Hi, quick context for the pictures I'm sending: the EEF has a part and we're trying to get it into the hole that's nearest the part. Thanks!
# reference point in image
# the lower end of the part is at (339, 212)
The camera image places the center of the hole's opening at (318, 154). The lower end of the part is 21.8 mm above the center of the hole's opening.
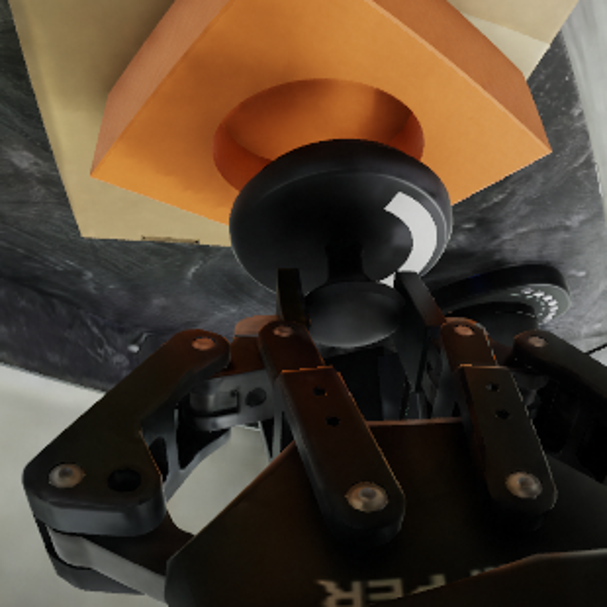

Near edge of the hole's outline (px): (311, 79)
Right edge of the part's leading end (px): (434, 205)
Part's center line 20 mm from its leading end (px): (344, 258)
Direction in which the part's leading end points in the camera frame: [0.00, -0.81, 0.59]
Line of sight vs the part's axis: 48.6 degrees
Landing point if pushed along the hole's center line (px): (335, 162)
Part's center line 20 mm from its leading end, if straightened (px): (343, 263)
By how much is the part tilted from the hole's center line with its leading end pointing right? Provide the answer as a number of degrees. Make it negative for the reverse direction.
-1.6
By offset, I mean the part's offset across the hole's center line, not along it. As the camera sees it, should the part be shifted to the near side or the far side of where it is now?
the near side
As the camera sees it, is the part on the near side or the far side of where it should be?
the far side
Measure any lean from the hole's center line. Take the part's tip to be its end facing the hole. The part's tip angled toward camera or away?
away
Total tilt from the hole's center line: 10.0 degrees
